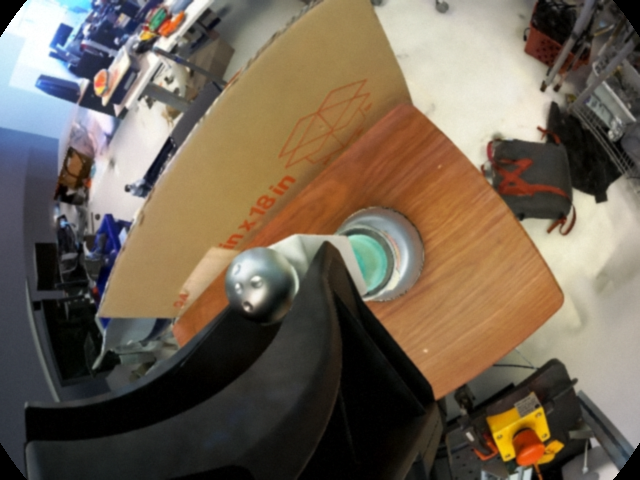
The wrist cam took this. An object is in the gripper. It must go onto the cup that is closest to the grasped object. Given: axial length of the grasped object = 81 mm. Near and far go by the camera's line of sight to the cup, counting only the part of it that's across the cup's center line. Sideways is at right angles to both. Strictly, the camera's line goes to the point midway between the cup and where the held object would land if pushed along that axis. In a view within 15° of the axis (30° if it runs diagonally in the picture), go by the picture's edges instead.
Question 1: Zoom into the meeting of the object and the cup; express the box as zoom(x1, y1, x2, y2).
zoom(190, 180, 420, 410)
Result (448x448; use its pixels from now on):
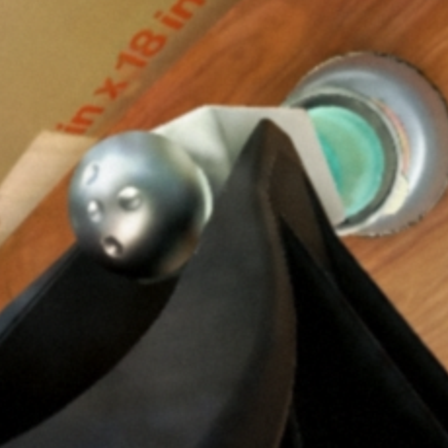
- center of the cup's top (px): (278, 181)
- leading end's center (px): (274, 183)
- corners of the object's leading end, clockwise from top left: (207, 149), (306, 106), (348, 219), (243, 255)
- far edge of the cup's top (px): (225, 200)
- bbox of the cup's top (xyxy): [221, 119, 338, 242]
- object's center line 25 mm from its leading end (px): (240, 189)
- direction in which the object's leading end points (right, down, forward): [0.39, 0.06, 0.92]
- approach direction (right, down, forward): [0.37, 0.01, 0.93]
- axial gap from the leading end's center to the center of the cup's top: 3.0 mm
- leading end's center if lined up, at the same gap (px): (274, 182)
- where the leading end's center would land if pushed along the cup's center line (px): (277, 182)
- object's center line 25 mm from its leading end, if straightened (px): (242, 194)
